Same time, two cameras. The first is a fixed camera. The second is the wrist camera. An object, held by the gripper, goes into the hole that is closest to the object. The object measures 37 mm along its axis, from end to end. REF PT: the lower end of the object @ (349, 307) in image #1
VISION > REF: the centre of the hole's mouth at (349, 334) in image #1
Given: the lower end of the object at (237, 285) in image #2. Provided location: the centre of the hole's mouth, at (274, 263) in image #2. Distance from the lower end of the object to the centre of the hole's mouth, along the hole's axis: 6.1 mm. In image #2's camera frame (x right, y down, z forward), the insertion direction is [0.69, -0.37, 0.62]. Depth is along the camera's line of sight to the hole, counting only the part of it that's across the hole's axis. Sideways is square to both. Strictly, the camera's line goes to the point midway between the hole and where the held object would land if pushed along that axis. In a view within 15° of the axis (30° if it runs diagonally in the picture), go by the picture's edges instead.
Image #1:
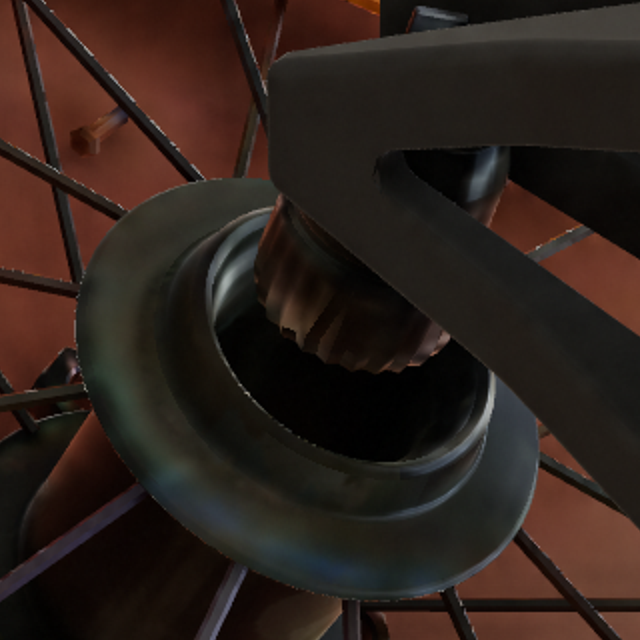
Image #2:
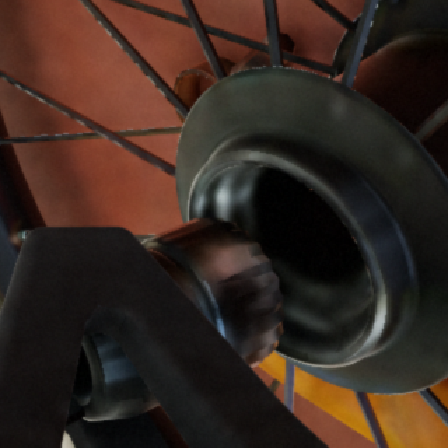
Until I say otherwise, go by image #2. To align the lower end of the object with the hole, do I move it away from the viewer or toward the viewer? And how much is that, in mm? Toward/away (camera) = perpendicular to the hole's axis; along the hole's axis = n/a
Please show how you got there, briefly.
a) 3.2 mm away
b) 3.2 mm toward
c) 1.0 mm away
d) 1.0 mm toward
Image #2: leading end at (237, 285), hole at (274, 263)
Image #1: leading end at (349, 307), hole at (349, 334)
Let g be the gap along the axis, d the offset away from image #2's camera, and s the offset downward in image #2
s ≈ -0.9 mm
In image #2 it looks 6.7 mm out along the axis: 0.77 g + 0.64 d = 6.7
In image #1 it looks 2.4 mm out along the axis: 0.71 g - 0.67 d - 0.23 s = 2.4
Solving: g = 6.1 mm, d = 3.2 mm
So: b
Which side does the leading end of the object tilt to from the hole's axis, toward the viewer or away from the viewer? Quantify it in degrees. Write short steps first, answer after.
If it were straight, the object would be seen about 53° from end-on
It's seen about 54° from end-on
Its back end leans 54 - 53 = 1° away from the viewer, so its leading end points toward the viewer
So: toward, 1°
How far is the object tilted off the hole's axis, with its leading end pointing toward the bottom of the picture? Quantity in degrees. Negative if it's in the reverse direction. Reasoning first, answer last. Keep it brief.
Leading end at (237, 285)
20 mm back along its center line: (133, 330)
If it were straight, that would be at (148, 355)
The difference has a component of 28.9 px toward the top of the picture
At about 7.18 px/mm, that's 28.9 / 7.18 = 4.0 mm
Its back end leans asin(4.0 / 20) = 12° that way, so its leading end points toward the bottom of the picture
So: 12
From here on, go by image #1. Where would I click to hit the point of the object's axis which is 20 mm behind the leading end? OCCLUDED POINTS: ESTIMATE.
(402, 174)
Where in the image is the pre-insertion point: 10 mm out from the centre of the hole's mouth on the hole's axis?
(387, 284)
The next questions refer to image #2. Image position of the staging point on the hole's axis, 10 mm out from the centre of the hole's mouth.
(234, 295)
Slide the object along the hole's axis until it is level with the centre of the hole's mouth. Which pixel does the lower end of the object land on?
(261, 266)
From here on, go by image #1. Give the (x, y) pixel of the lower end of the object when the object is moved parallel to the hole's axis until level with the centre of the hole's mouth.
(326, 338)
